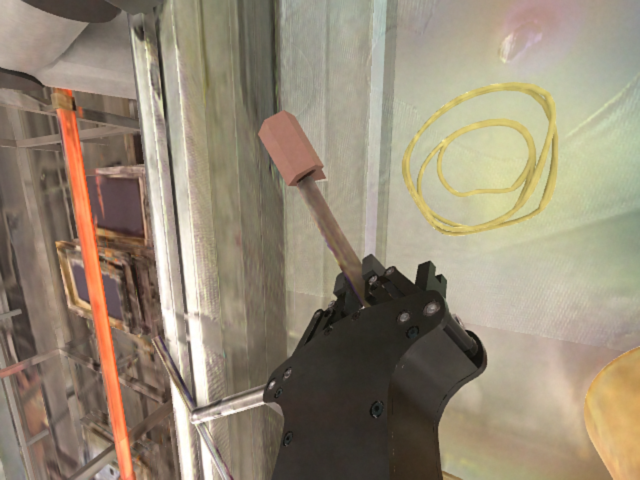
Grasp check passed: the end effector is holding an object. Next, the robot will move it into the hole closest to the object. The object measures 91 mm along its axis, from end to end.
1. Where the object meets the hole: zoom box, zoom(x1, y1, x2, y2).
zoom(260, 150, 360, 250)
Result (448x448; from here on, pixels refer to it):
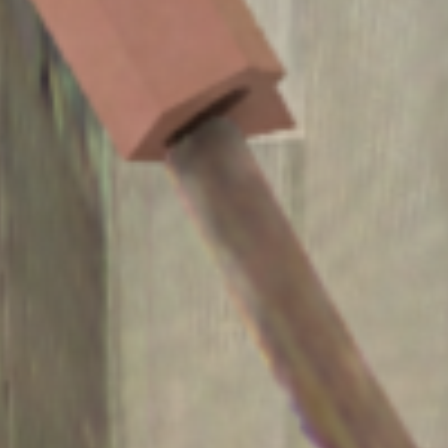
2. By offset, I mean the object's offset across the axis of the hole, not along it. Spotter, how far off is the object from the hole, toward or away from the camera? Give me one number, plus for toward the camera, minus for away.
-4 mm
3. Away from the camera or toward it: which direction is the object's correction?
Toward the camera.
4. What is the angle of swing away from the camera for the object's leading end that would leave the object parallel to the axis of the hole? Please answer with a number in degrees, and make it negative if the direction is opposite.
-9.6
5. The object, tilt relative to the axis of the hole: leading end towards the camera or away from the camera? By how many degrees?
Away, 9.6°
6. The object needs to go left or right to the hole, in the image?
Right
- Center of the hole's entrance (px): (206, 117)
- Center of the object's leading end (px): (194, 138)
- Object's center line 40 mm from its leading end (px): (328, 371)
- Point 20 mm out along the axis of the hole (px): (276, 238)
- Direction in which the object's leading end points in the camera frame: [-0.48, -0.85, 0.22]
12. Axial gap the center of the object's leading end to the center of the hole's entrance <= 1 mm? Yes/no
Yes
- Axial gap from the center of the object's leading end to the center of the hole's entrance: 1 mm
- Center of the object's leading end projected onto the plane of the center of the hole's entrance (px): (192, 135)
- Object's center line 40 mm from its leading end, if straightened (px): (332, 377)
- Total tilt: 9.6°
